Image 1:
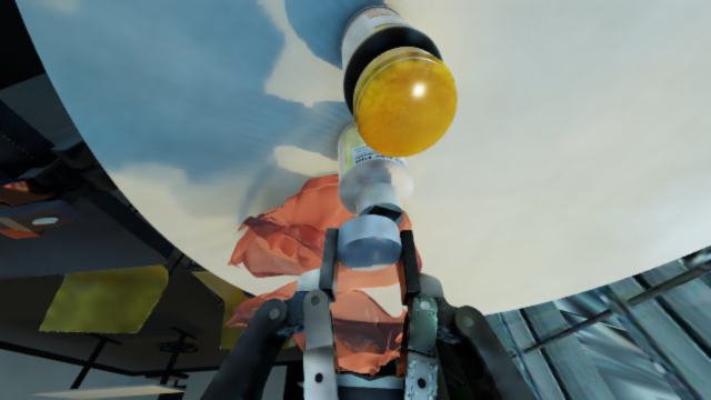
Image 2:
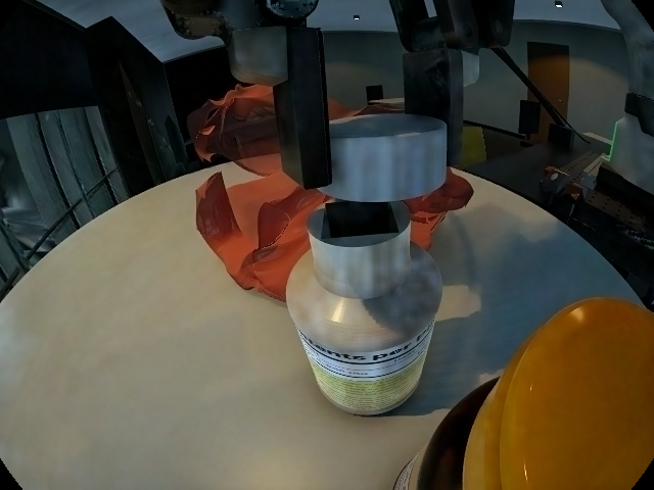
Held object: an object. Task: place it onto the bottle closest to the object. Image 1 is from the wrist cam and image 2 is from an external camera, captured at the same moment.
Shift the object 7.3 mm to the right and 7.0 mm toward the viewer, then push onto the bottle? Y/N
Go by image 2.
No. That move goes the wrong way. Shift the object 7.3 mm to the left and 7.0 mm toward the viewer. Then guide it straight on.
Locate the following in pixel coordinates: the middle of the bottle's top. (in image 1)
(380, 218)
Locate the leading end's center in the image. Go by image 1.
(367, 234)
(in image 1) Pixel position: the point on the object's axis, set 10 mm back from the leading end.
(369, 247)
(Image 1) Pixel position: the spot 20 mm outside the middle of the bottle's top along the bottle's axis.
(385, 244)
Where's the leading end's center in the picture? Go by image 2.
(379, 173)
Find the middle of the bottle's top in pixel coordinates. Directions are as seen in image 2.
(358, 216)
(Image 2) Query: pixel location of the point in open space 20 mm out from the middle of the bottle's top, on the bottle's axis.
(351, 150)
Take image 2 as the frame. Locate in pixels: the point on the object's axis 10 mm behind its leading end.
(377, 141)
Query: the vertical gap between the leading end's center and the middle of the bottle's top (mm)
10.3
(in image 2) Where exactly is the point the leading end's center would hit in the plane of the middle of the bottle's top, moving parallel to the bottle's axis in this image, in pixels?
(381, 203)
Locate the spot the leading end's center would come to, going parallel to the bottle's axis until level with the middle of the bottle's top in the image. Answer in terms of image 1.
(366, 222)
